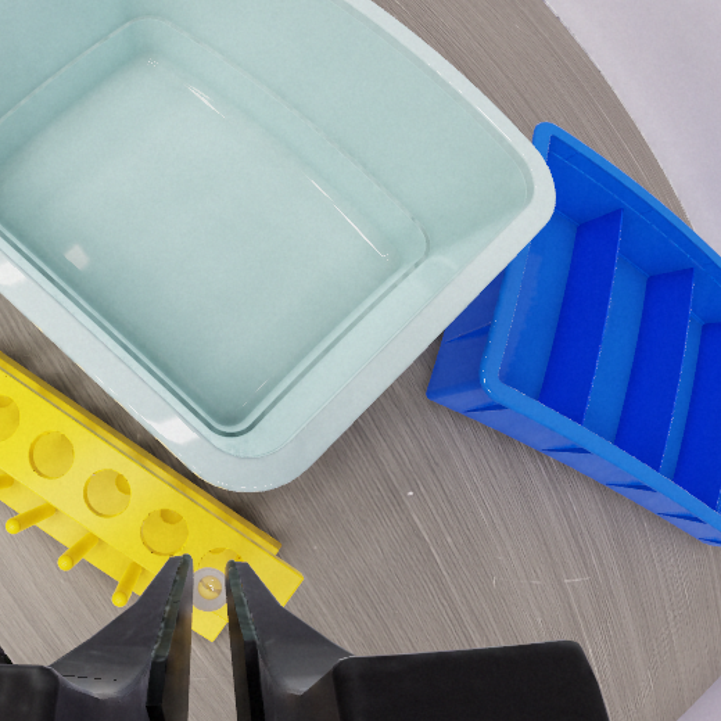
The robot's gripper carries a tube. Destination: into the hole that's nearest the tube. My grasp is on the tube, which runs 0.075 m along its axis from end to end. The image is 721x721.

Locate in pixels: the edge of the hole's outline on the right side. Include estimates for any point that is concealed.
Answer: (245, 570)
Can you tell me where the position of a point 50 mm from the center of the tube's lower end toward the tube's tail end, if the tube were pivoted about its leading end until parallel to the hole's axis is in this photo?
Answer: (213, 628)
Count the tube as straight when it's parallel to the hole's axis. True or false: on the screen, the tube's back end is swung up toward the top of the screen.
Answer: True
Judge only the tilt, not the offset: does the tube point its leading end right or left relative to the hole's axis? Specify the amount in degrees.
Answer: Right, 1.4°
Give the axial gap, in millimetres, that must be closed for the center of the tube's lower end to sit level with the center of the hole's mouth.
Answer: Can't tell exactly when looking along the axis: about 23 to 49 mm. A side view would settle it.
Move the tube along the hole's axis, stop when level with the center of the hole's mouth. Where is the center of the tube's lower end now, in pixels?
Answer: (208, 570)
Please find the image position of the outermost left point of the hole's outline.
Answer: (198, 571)
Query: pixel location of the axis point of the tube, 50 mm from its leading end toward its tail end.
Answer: (209, 588)
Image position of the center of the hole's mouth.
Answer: (221, 571)
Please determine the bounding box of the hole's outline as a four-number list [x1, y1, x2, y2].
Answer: [198, 548, 245, 593]
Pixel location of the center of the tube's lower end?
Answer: (209, 587)
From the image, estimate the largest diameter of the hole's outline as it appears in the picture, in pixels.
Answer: 47 px
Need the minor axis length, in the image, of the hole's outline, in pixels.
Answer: 45 px
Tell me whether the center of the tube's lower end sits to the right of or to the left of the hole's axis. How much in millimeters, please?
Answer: Left, 6 mm
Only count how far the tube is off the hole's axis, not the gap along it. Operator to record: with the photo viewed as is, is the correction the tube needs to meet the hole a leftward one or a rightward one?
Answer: Rightward
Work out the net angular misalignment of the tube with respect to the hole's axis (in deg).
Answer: 14.8°
